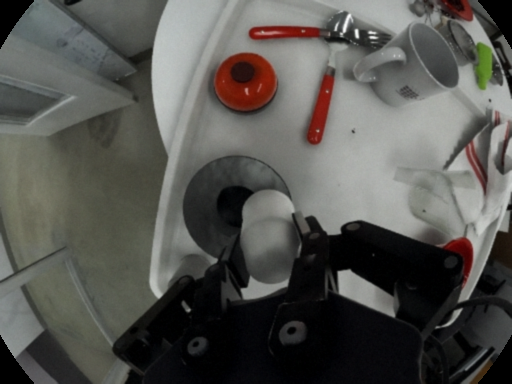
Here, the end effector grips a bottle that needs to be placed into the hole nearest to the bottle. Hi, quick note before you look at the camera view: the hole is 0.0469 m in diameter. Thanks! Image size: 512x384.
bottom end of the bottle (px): (268, 213)
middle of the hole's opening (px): (236, 212)
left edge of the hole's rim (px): (209, 212)
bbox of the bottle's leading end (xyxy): [242, 189, 294, 235]
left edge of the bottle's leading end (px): (242, 213)
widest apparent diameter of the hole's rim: 54 px
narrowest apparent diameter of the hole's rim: 52 px
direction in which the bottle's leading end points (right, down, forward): [0.03, -0.33, 0.94]
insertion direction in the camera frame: [0.01, -0.14, 0.99]
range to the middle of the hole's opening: 17.4 cm
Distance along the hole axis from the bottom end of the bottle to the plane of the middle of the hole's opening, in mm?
Can't tell exactly from this far: probably 0 to 11 mm. A closer look would help.
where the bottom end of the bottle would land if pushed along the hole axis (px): (268, 212)
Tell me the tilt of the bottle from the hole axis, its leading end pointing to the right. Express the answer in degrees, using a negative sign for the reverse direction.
1
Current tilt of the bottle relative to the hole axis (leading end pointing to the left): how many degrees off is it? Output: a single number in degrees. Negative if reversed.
-1
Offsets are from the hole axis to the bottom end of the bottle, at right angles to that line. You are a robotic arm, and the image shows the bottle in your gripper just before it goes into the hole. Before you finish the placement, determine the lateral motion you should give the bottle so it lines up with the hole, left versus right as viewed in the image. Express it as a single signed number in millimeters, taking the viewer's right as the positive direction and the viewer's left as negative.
-27.3 mm
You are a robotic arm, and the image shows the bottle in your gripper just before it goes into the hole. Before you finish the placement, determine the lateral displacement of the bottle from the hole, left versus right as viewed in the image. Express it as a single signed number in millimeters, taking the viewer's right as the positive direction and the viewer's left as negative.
+27.3 mm
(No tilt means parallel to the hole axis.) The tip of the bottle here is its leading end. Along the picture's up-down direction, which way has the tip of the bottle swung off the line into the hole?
Upward
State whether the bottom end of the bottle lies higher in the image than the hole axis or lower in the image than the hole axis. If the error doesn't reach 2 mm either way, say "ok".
ok
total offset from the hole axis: 27.3 mm
